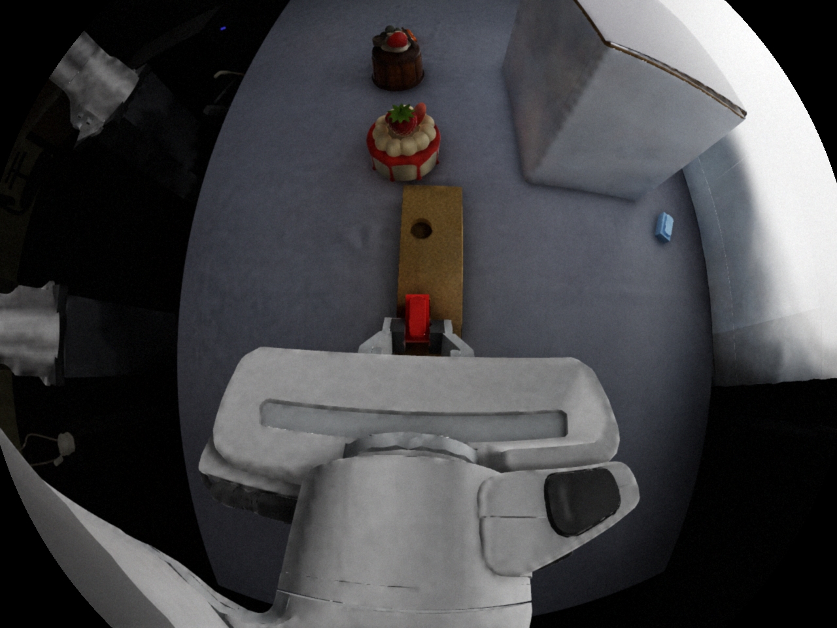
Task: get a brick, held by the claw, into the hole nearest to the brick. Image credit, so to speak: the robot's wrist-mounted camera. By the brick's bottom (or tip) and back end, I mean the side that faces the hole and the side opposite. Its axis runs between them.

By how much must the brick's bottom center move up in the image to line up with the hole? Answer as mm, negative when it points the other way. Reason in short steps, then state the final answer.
Bottom at (417, 319), hole at (417, 320)
Gap along the axis ≈ 7.1 mm
Pushed straight in, it lands at (417, 320)
Its miss has a component of 0.6 px down in the image
Scale that way ≈ 1.38 px/mm
Offset = 0.6 / 1.38 = 0.4 mm
Final answer: +0.4
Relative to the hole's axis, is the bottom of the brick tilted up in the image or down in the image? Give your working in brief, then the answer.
Bottom at (417, 319)
10 mm back along its center line: (417, 317)
If it were straight, that would be at (417, 318)
The difference has a component of 1.5 px up in the image
At about 1.5 px/mm, that's 1.5 / 1.5 = 1.0 mm
Its back end leans asin(1.0 / 10) = 6° that way, so its bottom points down in the image
Final answer: Down
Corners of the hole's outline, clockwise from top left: (406, 297), (430, 297), (429, 343), (404, 342)
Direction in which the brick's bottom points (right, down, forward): [0.01, 0.20, 0.98]
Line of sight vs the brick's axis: 11°
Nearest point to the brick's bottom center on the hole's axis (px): (417, 319)
